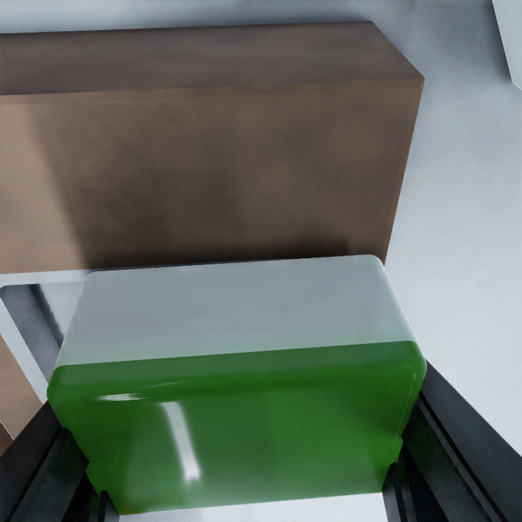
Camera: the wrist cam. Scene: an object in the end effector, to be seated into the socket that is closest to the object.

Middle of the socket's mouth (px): (154, 342)
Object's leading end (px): (239, 330)
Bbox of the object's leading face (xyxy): [84, 248, 379, 395]
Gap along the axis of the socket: 0.50 cm
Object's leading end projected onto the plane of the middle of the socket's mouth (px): (238, 311)

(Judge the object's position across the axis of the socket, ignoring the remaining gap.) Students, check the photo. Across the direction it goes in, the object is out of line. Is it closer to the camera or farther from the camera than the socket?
Closer

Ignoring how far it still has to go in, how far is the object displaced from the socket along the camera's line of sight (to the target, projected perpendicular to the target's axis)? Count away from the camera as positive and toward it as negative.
-10.7 mm

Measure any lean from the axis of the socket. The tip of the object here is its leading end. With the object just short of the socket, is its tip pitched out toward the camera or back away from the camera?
Back away from the camera

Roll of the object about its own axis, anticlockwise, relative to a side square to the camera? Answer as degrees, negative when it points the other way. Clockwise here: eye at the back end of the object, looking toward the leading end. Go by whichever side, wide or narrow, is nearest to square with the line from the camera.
1

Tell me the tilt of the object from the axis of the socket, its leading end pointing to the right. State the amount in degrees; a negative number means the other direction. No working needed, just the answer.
0
